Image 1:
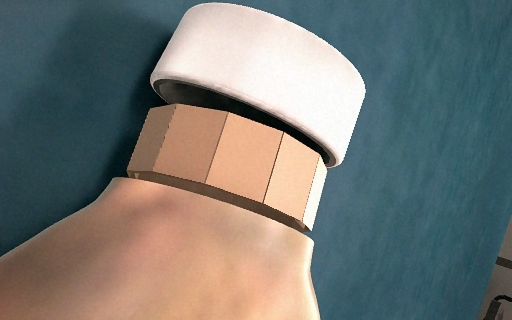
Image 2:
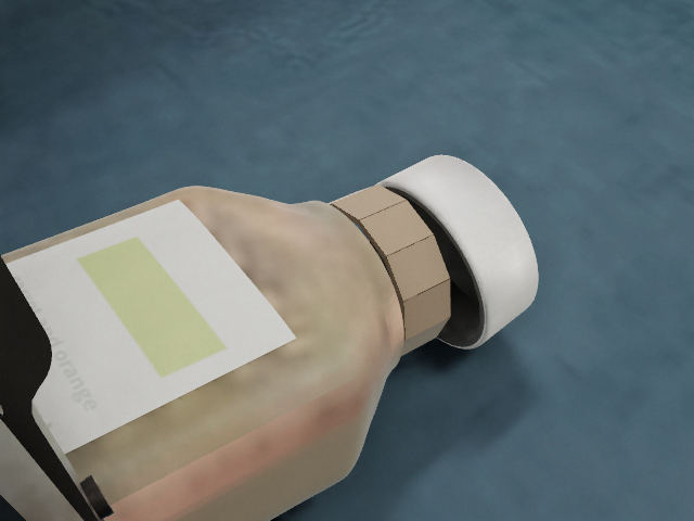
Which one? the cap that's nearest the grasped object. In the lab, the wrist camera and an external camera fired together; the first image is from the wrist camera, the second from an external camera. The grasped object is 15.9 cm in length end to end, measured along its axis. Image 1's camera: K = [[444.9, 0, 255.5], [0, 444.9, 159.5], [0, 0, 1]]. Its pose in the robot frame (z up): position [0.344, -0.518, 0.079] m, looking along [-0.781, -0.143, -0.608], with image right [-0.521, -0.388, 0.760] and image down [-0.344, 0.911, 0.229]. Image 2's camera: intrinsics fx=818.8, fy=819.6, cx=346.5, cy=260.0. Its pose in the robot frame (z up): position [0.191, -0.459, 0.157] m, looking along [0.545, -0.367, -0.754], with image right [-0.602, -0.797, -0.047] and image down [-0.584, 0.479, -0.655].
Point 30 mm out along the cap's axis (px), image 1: [183, 266]
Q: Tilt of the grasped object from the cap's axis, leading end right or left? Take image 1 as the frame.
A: Left
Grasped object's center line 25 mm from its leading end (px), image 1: [196, 274]
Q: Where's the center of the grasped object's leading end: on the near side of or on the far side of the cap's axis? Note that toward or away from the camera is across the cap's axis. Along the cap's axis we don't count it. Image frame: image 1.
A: Near side
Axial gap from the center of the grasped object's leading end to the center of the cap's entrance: 4.7 mm
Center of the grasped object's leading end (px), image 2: [396, 263]
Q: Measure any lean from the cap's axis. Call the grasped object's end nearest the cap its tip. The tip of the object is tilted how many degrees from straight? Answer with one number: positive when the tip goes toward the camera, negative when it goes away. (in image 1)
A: -7°
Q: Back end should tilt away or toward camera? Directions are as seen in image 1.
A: away
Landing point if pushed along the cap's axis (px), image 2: [413, 253]
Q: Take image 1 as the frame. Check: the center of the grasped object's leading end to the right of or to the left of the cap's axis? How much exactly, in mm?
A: Right, 0.2 mm
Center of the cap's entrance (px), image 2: [421, 268]
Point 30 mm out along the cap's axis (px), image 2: [309, 339]
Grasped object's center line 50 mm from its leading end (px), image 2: [187, 361]
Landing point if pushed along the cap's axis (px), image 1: [246, 124]
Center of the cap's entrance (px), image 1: [244, 127]
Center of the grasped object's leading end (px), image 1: [236, 146]
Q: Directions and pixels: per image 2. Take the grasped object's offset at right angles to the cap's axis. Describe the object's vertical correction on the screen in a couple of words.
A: Move it down
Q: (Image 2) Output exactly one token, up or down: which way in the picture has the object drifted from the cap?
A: up
